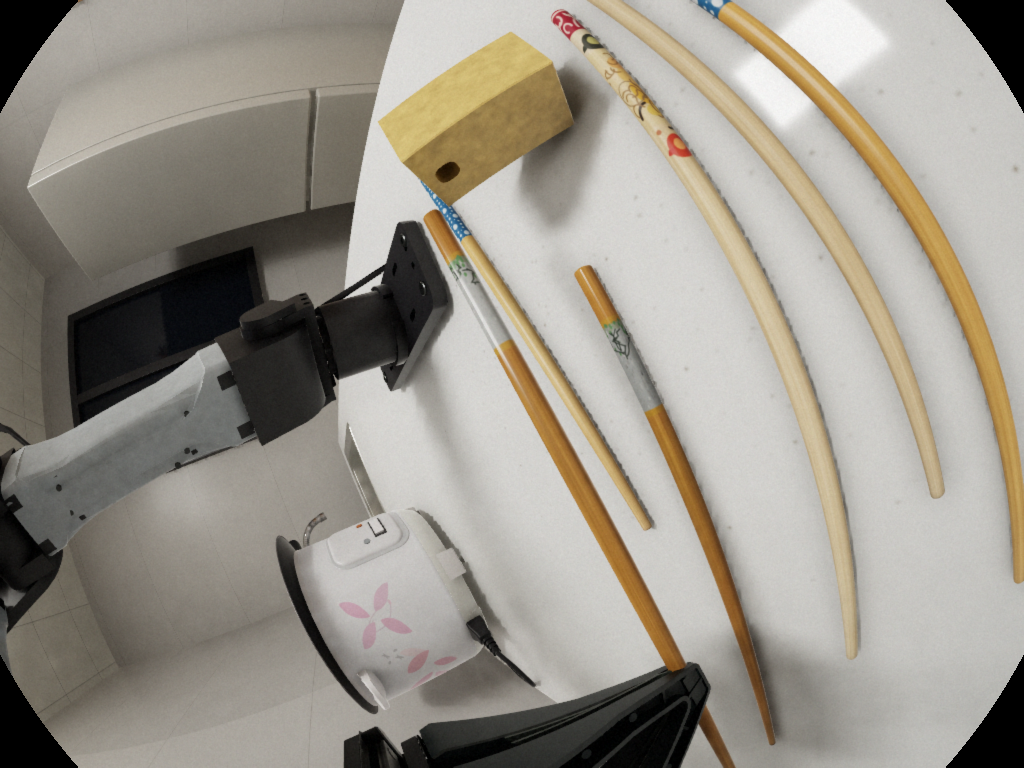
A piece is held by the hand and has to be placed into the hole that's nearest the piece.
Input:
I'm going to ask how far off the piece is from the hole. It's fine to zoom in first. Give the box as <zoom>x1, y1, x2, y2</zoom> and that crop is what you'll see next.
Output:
<zoom>360, 140, 490, 270</zoom>
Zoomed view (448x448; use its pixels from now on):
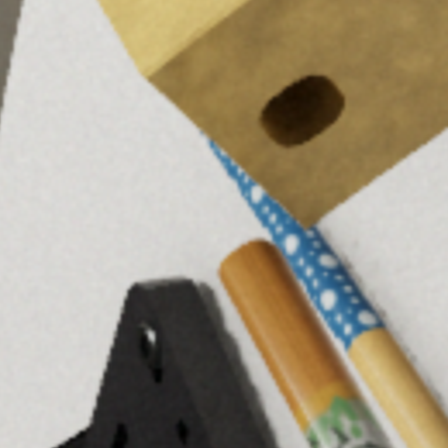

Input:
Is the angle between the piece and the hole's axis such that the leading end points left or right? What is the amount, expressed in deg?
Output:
0°

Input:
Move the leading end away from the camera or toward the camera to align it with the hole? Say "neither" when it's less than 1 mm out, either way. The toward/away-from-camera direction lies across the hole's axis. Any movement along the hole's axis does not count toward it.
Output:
toward

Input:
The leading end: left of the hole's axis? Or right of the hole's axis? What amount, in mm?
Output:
left, 12.3 mm

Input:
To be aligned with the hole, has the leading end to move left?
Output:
no

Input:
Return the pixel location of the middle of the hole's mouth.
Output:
(302, 111)

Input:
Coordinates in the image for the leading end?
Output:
(248, 260)

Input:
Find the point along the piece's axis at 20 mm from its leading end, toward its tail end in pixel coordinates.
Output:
(325, 399)

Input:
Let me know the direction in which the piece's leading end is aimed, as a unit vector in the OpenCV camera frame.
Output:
[-0.46, -0.86, 0.22]

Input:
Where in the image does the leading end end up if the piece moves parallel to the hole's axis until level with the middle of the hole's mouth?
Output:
(240, 246)

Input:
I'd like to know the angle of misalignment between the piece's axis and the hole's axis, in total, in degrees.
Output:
1°
